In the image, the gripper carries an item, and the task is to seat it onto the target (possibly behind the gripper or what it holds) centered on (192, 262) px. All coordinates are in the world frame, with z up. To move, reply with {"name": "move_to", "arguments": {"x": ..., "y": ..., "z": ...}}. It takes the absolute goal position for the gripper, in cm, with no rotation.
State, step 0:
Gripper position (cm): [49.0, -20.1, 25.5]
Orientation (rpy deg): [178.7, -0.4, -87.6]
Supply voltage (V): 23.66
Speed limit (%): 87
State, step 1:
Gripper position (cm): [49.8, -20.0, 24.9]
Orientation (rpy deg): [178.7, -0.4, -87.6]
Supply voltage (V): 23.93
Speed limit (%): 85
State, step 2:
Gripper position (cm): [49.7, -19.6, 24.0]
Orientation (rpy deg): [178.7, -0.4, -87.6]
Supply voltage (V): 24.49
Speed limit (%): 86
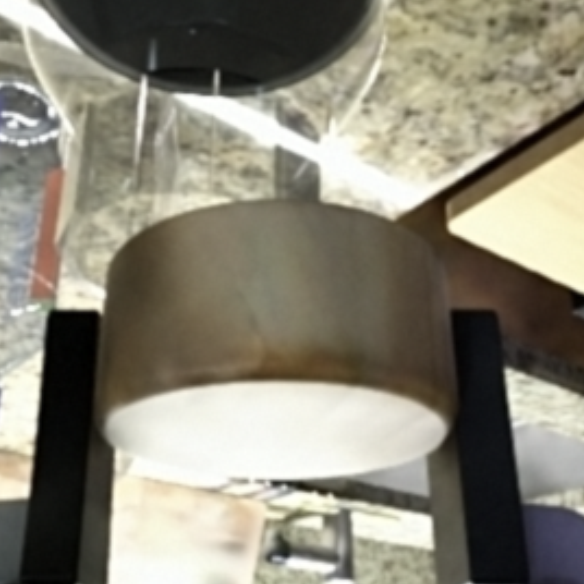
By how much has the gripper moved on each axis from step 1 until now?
[-0.1, 0.4, -0.9]
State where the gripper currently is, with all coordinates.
[49.7, -19.6, 24.0]
